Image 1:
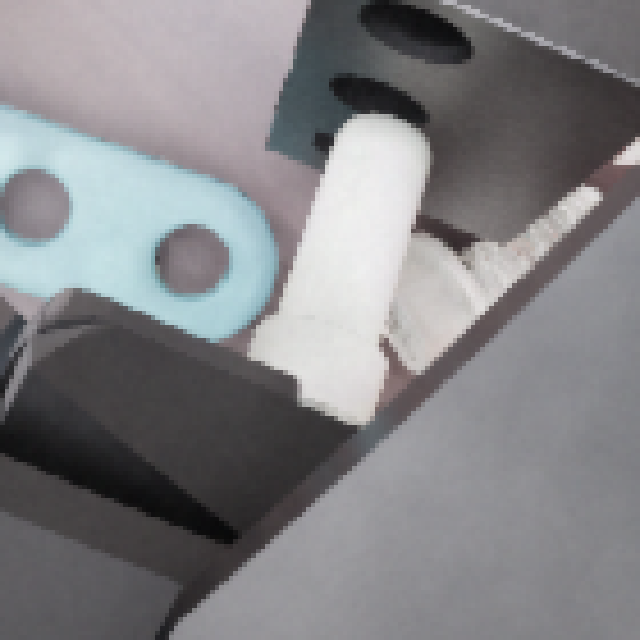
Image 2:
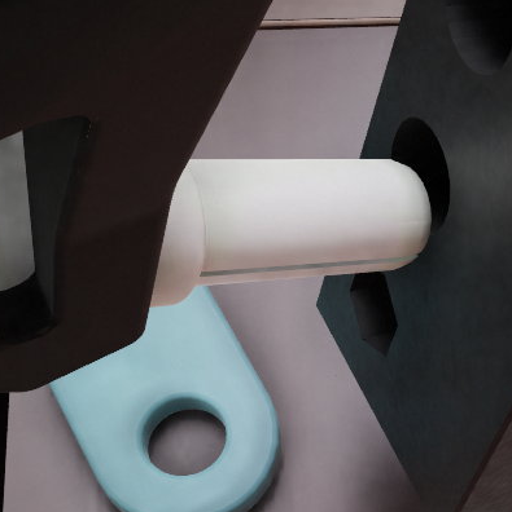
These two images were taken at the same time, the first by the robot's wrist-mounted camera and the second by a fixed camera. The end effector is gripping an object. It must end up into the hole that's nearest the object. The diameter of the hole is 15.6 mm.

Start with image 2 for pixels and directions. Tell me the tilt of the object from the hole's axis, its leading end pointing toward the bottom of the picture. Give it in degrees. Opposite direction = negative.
6

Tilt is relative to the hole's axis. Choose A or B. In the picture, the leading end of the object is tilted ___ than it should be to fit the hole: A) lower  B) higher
A

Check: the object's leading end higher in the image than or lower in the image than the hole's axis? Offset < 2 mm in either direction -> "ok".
lower

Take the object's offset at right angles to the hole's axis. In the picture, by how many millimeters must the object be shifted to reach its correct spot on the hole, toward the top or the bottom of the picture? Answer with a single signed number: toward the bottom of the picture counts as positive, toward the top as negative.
-4.5 mm

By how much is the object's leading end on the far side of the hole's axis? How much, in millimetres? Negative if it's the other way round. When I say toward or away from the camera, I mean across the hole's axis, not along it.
0.3

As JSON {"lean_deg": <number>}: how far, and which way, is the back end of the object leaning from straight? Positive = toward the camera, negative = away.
{"lean_deg": 12}

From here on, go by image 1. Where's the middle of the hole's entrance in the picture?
(379, 101)

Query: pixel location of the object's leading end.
(388, 135)

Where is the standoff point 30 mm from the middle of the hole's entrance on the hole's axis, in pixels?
(304, 286)

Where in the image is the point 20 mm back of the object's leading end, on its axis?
(353, 249)

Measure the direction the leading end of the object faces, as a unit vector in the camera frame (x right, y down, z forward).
[0.29, -0.79, 0.53]

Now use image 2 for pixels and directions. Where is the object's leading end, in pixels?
(404, 214)

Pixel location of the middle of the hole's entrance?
(419, 176)

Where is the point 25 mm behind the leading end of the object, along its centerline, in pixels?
(244, 220)

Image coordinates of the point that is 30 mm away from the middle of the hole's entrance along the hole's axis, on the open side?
(207, 210)

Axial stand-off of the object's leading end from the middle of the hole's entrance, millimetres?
3.1 mm

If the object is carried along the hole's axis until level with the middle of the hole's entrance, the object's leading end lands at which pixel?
(424, 210)

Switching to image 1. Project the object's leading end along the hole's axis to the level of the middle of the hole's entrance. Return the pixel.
(395, 116)

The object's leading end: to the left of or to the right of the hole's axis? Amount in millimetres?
3.1 mm right

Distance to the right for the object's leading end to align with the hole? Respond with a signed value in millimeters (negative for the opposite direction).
-3.1
